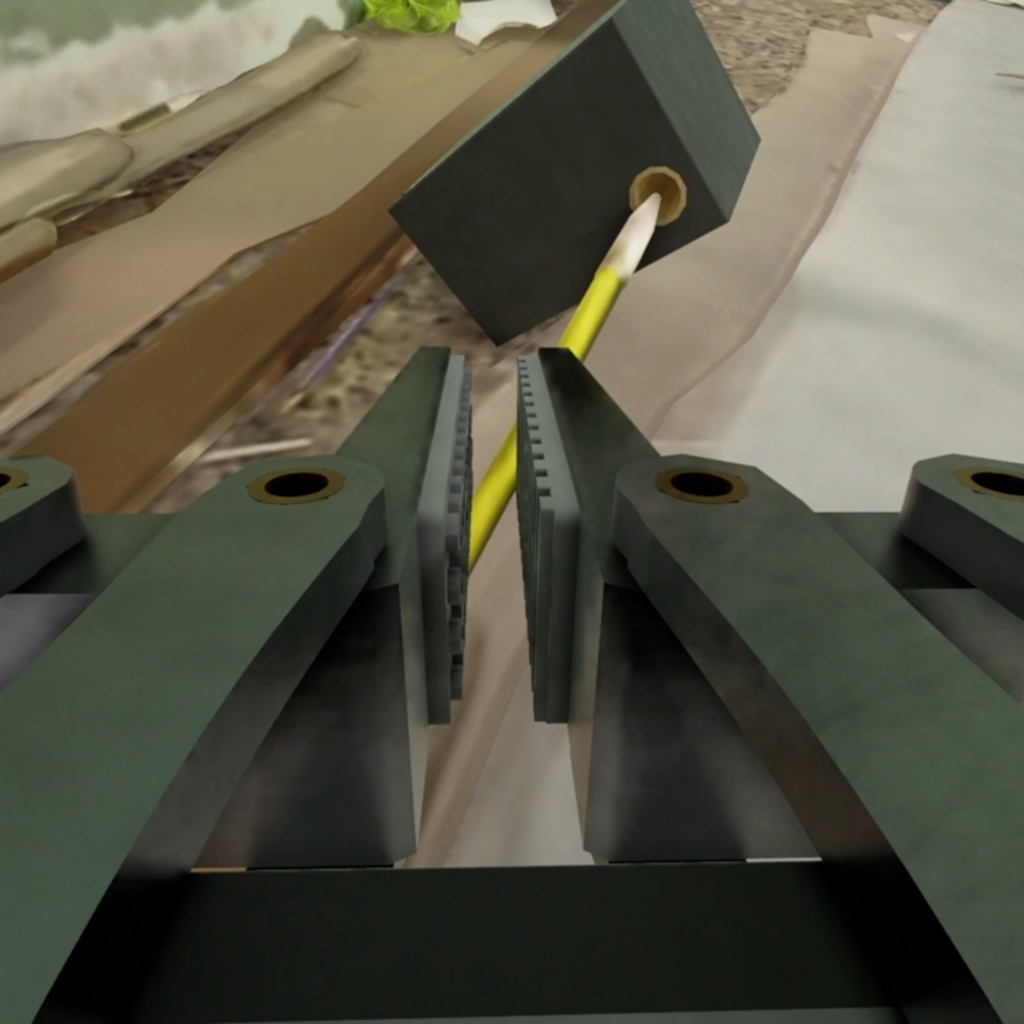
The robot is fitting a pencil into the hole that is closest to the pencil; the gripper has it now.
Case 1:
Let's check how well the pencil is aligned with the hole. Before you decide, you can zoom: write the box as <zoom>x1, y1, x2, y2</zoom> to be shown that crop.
<zoom>570, 80, 780, 290</zoom>
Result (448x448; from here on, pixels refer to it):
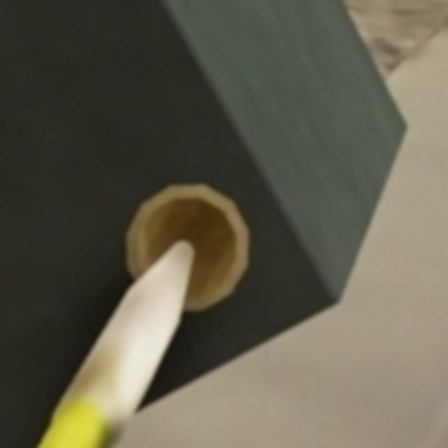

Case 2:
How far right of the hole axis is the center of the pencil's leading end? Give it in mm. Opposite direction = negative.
-0.2

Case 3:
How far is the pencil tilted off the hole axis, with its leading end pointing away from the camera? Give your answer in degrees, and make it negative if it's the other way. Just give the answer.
-15

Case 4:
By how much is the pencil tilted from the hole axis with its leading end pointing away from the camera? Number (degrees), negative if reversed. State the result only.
-15

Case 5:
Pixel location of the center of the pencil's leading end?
(184,250)

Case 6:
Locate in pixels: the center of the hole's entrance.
(186,249)

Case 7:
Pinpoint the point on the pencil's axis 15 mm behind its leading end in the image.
(123,361)

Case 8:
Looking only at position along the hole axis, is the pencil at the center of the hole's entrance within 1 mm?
yes

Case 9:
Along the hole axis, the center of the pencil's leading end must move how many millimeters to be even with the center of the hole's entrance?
0.8 mm

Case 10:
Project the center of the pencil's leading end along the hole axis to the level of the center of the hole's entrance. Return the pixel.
(186,246)
